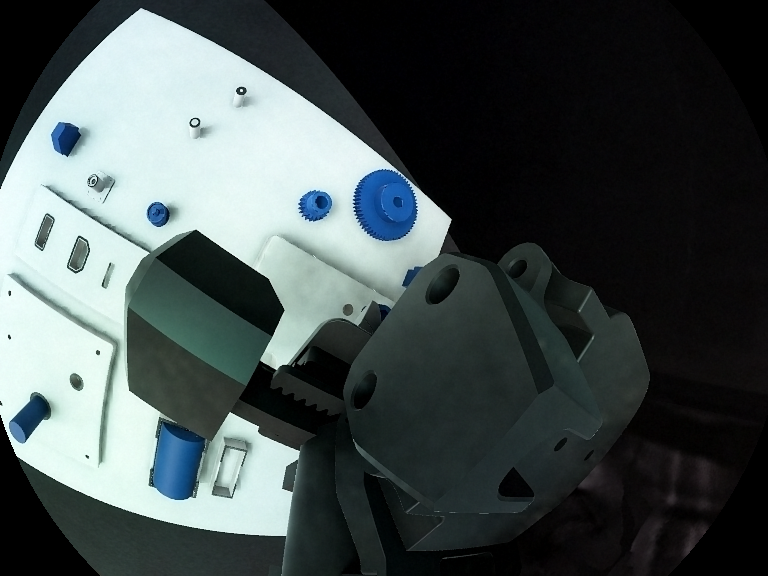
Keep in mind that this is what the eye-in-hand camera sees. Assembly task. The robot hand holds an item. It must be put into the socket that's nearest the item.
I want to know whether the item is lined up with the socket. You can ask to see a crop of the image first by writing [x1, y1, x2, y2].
[300, 270, 400, 370]
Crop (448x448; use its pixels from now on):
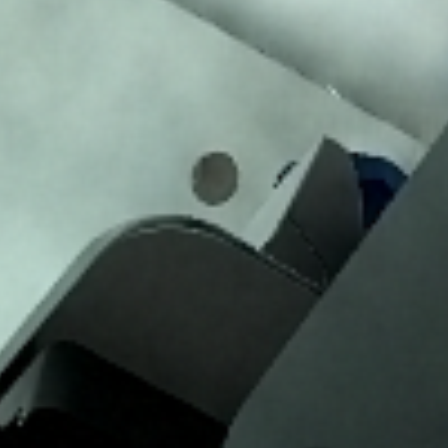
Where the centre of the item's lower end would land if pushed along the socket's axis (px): (219, 165)
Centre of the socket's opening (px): (215, 178)
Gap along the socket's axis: 25.4 mm
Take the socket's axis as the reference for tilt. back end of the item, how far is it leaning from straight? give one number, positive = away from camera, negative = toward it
-13°
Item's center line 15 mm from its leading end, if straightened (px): (354, 203)
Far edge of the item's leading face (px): (322, 194)
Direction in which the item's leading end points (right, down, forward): [-0.39, 0.00, 0.92]
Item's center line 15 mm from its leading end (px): (334, 195)
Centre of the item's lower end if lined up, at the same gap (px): (294, 202)
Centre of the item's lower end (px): (298, 187)
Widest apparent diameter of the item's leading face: 54 px
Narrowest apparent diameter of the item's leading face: 50 px
